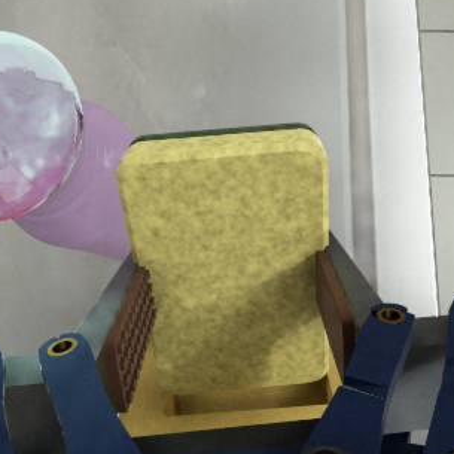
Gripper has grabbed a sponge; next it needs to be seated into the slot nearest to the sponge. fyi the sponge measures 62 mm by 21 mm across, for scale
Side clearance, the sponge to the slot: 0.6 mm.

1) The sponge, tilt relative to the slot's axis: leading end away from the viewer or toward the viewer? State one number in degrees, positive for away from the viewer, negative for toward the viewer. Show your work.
If it were straight, the sponge would be seen about 55° from end-on
It's seen about 43° from end-on
Its rear end leans 55 - 43 = 12° toward the viewer, so its leading end points away from the viewer
Final answer: 12
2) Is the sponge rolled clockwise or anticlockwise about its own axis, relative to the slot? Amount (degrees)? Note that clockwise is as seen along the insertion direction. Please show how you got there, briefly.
Across its leading end, its midline runs from (172, 377) to (318, 362)
Matched to the slot, that would run from (172, 375) to (318, 364)
So it's rolled about 1° anticlockwise
Final answer: 1° anticlockwise
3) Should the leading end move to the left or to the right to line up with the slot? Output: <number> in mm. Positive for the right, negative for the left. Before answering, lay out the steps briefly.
Leading end at (245, 369), slot at (248, 389)
Gap along the axis ≈ 7.3 mm
Pushed straight in, it lands at (247, 386)
Its miss has a component of 1.4 px to the left
Scale that way ≈ 2.58 px/mm
Offset = 1.4 / 2.58 = 0.5 mm
Final answer: 0.5
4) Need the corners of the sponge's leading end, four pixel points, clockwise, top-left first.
(175, 357), (313, 343), (322, 384), (169, 399)
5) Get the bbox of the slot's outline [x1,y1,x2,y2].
[161, 365, 335, 417]
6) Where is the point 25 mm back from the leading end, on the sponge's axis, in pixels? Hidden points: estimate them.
(240, 319)
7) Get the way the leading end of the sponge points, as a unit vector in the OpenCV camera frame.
[0.06, 0.91, 0.41]
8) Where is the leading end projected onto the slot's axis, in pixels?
(247, 373)
